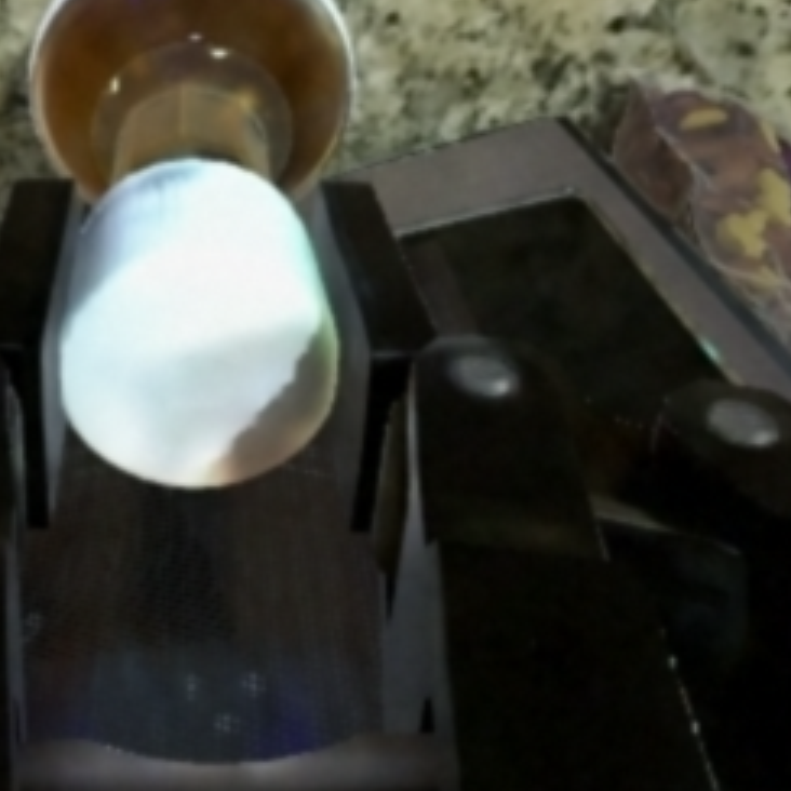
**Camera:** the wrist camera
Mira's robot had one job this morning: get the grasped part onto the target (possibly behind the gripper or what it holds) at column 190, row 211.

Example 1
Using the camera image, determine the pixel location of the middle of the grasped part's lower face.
(193, 269)
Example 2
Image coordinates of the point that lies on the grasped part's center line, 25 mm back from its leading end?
(197, 391)
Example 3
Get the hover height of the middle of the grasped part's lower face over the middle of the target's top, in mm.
22.6 mm
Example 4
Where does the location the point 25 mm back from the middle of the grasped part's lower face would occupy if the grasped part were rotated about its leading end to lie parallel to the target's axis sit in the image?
(194, 393)
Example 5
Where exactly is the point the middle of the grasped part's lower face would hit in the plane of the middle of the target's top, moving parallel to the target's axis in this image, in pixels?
(192, 191)
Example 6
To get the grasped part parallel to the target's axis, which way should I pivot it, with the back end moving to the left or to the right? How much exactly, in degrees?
Left, 1°
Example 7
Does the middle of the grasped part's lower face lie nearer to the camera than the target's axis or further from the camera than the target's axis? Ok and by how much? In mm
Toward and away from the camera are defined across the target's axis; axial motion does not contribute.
Nearer, 3.3 mm
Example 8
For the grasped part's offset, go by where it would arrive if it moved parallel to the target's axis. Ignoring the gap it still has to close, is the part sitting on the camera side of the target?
Yes
